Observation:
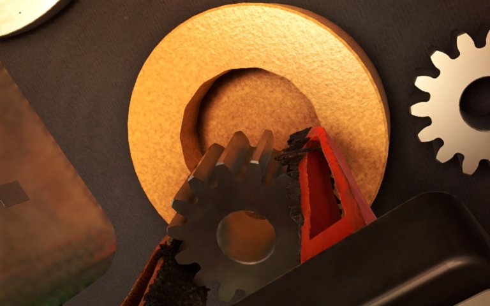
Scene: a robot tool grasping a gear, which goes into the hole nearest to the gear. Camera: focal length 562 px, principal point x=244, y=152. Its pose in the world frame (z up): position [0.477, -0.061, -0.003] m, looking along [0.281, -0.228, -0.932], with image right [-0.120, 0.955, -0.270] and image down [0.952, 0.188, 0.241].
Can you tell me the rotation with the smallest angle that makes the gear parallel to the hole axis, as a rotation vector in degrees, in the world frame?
[7, -5, 0]
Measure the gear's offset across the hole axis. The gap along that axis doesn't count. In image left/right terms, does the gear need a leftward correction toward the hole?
Yes
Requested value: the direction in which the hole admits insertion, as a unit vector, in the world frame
[0.00, 0.00, -1.00]
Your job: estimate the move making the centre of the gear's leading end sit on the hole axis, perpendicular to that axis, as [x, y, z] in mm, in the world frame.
[-11.8, -9.0, 0.0]
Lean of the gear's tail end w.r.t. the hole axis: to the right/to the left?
Right
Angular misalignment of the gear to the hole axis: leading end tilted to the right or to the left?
Left
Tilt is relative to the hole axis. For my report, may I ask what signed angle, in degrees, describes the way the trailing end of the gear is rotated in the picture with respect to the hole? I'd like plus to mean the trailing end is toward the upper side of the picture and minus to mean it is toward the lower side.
-6.0°
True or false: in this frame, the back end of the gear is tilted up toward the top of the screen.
False
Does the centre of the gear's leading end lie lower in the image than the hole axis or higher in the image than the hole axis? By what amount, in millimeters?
Lower, 12.8 mm
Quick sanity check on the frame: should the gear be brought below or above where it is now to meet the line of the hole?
Above
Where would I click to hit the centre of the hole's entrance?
x=249, y=141
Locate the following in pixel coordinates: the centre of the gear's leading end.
x=260, y=196
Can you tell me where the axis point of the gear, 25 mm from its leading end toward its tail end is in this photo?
x=246, y=237
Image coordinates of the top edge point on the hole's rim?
x=249, y=66
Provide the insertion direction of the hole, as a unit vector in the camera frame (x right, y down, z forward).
[0.27, -0.24, 0.93]
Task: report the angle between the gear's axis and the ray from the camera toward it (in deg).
26.2°
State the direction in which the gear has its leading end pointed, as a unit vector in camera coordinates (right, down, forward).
[0.17, -0.35, 0.92]
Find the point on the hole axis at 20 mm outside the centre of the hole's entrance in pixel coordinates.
x=231, y=157
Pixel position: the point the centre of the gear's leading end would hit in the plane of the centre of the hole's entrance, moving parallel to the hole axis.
x=271, y=182
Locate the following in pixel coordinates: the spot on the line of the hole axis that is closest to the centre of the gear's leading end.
x=236, y=152
